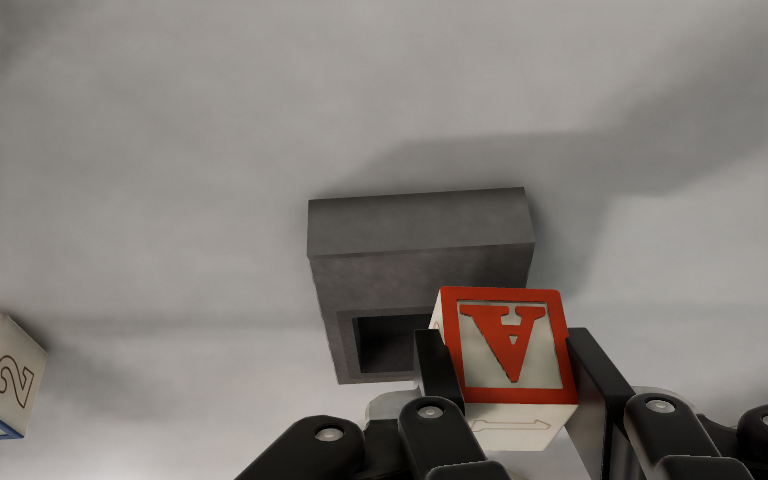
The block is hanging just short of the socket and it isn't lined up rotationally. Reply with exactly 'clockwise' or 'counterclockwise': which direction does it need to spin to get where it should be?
counterclockwise
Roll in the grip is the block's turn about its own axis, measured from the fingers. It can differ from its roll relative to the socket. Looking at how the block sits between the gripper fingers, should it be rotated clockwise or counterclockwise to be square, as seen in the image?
Counterclockwise
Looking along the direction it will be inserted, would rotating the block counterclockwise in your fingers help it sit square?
Yes
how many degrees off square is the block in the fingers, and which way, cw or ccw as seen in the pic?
4.9° cw
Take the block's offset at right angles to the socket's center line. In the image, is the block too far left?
No
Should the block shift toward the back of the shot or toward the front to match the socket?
Toward the back
